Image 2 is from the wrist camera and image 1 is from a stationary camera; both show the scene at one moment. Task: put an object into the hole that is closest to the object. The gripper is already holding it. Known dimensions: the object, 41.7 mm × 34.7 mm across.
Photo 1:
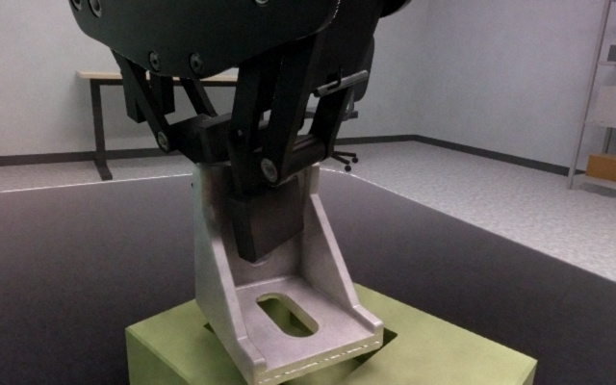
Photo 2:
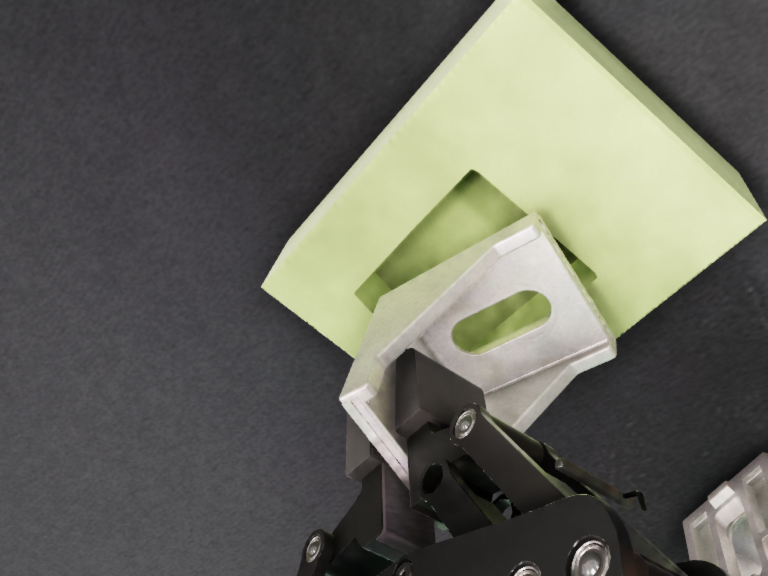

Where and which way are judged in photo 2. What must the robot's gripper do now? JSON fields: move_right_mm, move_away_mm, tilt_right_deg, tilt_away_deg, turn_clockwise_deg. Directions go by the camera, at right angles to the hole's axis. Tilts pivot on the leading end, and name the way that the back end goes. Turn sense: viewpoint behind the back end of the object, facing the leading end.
{"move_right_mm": -6.2, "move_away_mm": -3.8, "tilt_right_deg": 1, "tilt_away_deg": 1, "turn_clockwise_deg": -16}

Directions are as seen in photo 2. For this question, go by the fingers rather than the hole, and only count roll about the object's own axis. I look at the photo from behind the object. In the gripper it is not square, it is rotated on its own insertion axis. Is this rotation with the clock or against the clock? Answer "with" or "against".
with

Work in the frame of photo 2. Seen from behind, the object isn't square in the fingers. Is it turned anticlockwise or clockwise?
clockwise
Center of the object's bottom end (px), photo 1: [280, 329]
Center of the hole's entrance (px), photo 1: [297, 329]
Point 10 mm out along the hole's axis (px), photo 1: [298, 296]
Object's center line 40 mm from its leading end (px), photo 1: [288, 181]
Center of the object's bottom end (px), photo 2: [493, 313]
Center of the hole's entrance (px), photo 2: [467, 287]
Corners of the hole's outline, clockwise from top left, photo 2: [472, 167], [599, 275], [464, 390], [345, 298]
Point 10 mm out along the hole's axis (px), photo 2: [464, 310]
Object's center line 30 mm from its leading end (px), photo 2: [485, 392]
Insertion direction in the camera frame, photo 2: [0.16, -0.49, 0.86]
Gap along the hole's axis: 3.4 mm
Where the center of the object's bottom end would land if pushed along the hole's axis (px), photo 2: [494, 305]
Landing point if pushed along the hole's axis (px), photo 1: [280, 341]

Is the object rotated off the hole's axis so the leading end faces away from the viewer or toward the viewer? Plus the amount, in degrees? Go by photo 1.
Toward, 0.7°

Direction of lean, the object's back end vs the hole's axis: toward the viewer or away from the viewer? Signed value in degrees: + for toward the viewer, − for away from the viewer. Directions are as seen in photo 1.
-0.7
